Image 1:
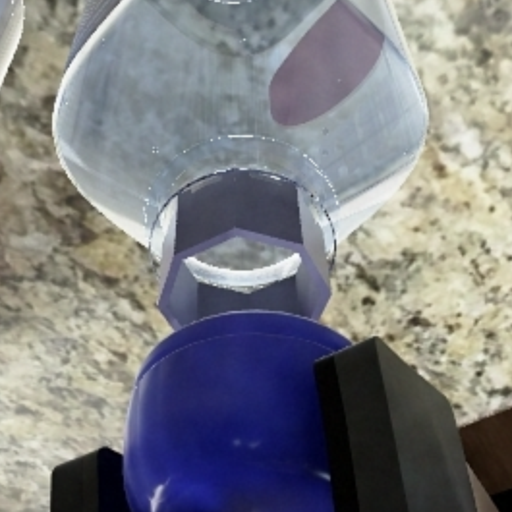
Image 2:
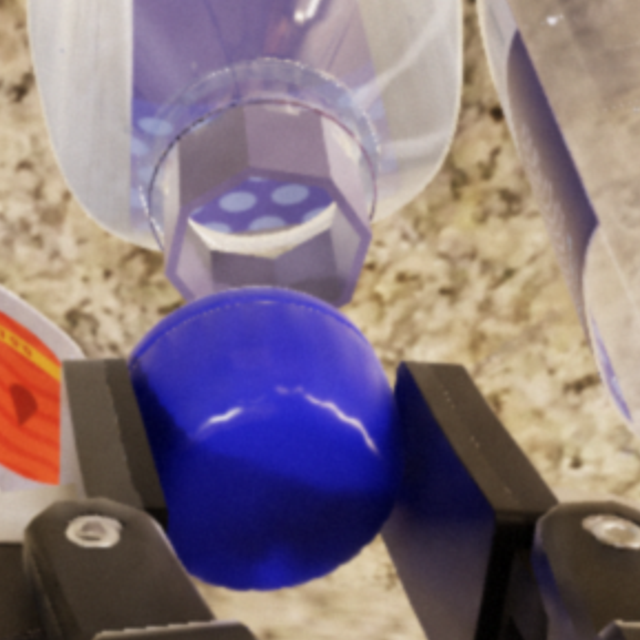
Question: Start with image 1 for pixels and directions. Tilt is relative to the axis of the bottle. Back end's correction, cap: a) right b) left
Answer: a
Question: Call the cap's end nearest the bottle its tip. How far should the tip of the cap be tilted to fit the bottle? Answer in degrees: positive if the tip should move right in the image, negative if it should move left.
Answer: -2°
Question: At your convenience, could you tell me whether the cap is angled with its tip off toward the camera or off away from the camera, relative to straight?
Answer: Toward
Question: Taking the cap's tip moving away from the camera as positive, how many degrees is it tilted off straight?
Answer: -6°
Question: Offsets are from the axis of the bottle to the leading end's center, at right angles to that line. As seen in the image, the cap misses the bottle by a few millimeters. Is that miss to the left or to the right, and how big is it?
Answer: To the right, 1.5 mm
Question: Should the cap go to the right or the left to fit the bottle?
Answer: It should go to the left.
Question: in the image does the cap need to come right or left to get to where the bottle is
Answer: left
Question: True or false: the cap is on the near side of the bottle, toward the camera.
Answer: True
